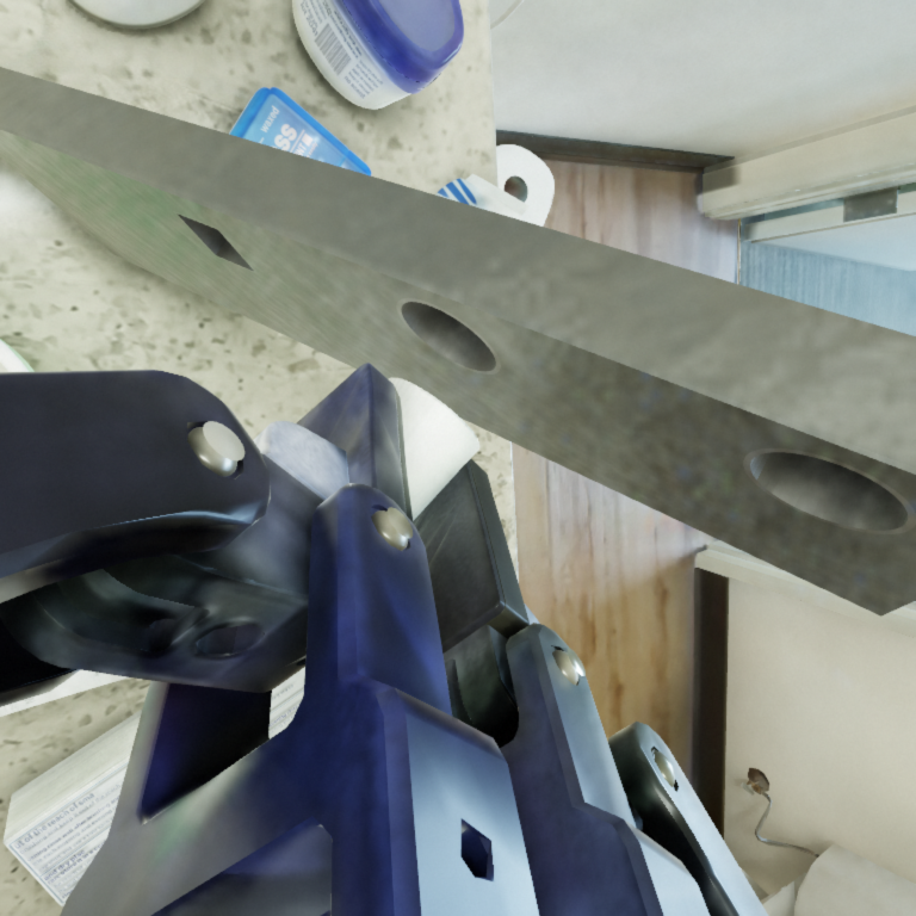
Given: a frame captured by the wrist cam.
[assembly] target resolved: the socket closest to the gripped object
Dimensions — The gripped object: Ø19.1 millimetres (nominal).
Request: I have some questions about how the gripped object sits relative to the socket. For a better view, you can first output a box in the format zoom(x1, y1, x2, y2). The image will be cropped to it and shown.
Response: zoom(350, 210, 630, 490)
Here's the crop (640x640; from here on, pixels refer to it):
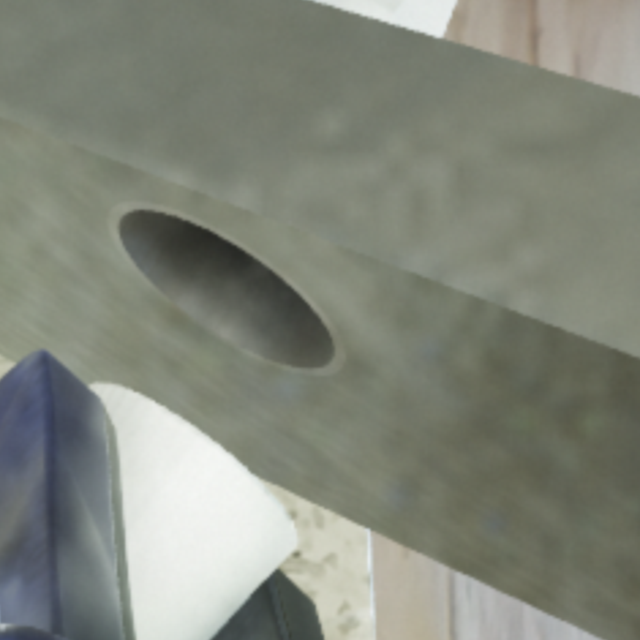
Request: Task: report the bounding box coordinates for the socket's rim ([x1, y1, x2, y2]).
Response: [118, 209, 334, 368]
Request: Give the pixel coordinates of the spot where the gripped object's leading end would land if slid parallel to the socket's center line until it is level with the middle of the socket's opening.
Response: (295, 307)
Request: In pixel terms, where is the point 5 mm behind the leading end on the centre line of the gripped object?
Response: (154, 516)
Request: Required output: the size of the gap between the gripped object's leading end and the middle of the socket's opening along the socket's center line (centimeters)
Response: 1.4 cm
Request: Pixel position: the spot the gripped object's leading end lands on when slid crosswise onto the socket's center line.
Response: (129, 440)
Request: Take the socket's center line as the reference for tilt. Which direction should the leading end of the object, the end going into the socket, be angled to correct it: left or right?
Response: left
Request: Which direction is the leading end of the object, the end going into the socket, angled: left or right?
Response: right
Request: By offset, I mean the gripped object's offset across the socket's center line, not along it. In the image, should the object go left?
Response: Yes
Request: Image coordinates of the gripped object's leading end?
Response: (195, 462)
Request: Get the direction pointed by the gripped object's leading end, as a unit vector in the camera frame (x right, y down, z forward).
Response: [0.59, -0.79, 0.18]
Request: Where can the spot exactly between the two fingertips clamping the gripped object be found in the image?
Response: (79, 559)
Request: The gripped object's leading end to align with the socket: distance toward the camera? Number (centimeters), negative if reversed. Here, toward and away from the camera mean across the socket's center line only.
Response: -0.6
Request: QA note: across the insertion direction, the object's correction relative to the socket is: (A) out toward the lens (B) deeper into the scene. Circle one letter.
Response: B
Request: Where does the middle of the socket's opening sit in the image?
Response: (225, 293)
